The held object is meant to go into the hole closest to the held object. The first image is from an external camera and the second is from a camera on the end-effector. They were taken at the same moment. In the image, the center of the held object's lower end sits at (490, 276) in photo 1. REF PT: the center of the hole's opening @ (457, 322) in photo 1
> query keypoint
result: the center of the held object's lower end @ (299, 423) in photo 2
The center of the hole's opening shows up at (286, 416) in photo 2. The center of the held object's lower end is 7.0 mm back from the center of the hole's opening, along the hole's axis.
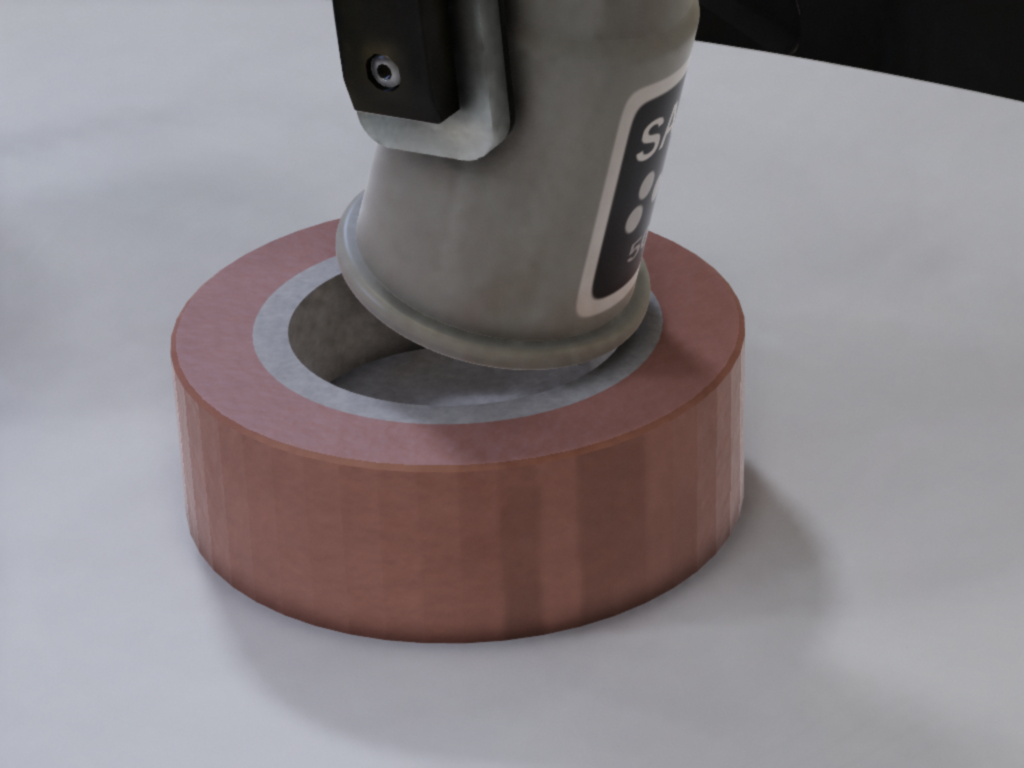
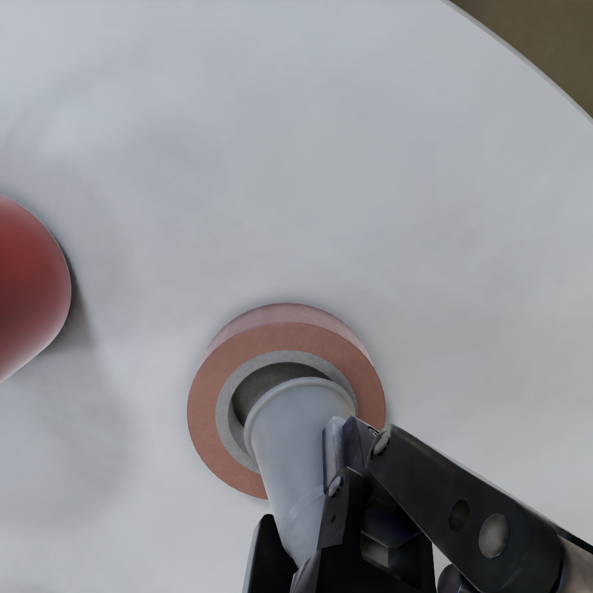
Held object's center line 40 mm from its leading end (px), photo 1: (546, 46)
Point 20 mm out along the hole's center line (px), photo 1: (452, 199)
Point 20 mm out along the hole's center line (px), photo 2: (287, 442)
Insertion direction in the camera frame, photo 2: [-0.03, -0.26, 0.97]
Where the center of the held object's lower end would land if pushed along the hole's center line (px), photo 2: (299, 414)
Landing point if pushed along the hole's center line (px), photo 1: (492, 318)
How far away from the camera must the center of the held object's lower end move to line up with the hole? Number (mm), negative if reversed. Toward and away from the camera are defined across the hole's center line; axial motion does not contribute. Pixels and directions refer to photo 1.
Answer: -1
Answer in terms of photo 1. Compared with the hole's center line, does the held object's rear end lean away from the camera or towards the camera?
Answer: Towards
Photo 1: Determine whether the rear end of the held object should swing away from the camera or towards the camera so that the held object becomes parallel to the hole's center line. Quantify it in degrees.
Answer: Away, 10 deg
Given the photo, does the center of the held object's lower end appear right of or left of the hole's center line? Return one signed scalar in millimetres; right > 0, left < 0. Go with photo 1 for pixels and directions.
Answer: +5
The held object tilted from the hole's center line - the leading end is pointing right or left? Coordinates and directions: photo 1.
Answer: Left
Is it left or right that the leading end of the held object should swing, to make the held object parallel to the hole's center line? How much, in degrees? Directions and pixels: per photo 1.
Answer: Right, 13 deg
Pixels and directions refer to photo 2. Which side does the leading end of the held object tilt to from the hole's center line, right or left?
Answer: Left
